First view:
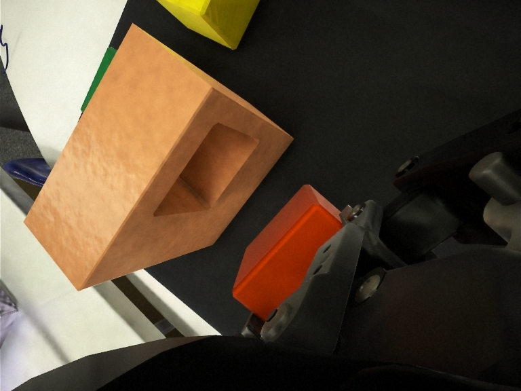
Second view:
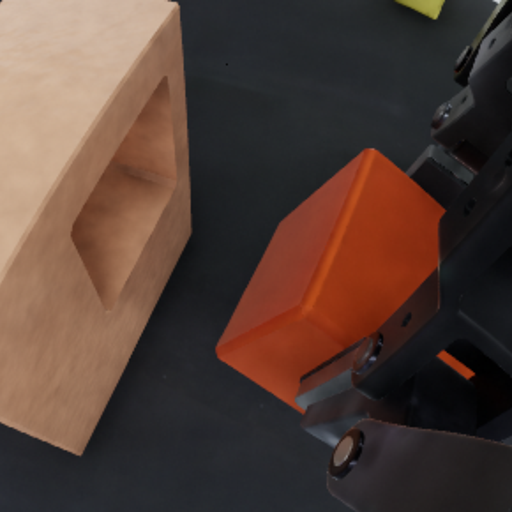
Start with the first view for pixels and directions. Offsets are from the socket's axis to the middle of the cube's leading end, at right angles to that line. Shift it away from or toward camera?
Away
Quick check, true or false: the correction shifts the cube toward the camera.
False
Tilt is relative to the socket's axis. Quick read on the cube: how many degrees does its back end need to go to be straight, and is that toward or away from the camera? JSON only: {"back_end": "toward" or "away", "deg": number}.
{"back_end": "toward", "deg": 19}
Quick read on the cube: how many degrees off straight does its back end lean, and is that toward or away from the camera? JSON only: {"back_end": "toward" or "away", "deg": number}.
{"back_end": "away", "deg": 19}
